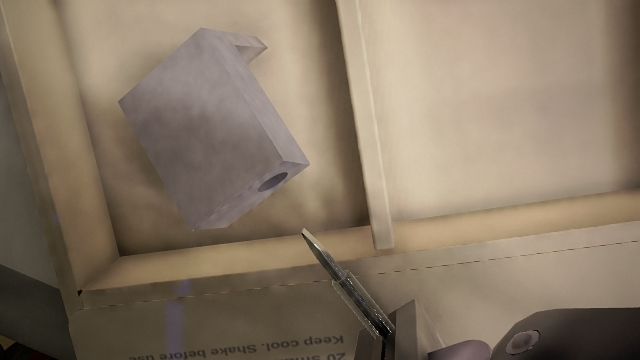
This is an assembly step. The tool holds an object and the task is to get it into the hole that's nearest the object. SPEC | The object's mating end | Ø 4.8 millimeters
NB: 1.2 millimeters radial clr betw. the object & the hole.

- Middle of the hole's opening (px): (272, 182)
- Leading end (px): (302, 230)
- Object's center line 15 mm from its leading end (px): (345, 284)
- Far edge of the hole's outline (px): (275, 185)
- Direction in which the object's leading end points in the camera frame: [-0.60, -0.77, -0.22]
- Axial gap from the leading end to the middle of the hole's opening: 12.0 mm
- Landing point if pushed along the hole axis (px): (272, 182)
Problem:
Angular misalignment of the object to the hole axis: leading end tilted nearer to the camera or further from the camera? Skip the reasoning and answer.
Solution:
Nearer
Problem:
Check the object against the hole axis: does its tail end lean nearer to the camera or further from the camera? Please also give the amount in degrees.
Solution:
25 degrees further
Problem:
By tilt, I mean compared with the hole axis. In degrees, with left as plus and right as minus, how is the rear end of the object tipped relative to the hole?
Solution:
-7°
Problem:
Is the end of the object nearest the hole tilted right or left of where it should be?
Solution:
left
